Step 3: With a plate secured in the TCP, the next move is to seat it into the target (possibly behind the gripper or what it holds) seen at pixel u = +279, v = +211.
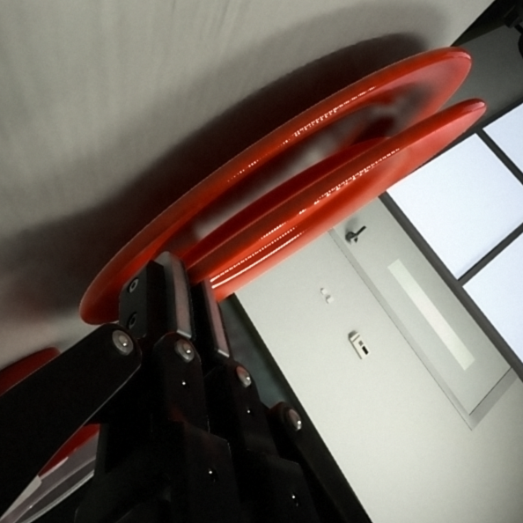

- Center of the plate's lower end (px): (267, 221)
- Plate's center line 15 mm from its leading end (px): (281, 240)
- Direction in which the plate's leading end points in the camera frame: [-0.53, -0.81, 0.26]
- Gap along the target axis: 1.1 mm
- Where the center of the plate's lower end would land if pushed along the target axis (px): (267, 219)
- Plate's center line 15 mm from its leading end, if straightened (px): (281, 240)
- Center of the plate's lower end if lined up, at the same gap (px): (280, 212)
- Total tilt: 0°
